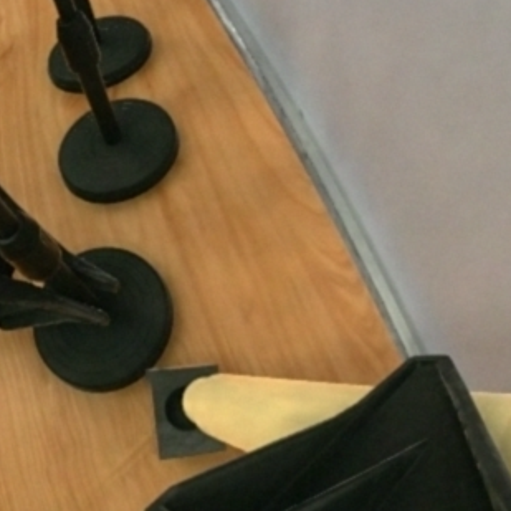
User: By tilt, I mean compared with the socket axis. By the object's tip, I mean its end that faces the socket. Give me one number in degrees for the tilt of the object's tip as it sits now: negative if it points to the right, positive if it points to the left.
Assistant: +10°

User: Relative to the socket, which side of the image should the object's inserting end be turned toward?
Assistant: Right

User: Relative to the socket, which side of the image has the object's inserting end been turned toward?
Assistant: Left

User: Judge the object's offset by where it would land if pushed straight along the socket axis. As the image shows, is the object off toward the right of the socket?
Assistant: Yes

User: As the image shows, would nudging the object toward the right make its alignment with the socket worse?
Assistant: Yes

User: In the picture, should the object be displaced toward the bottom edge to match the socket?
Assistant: Yes

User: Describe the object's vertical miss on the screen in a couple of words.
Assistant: Too far up

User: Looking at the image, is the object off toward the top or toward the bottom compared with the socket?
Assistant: It's off toward the top of the image.
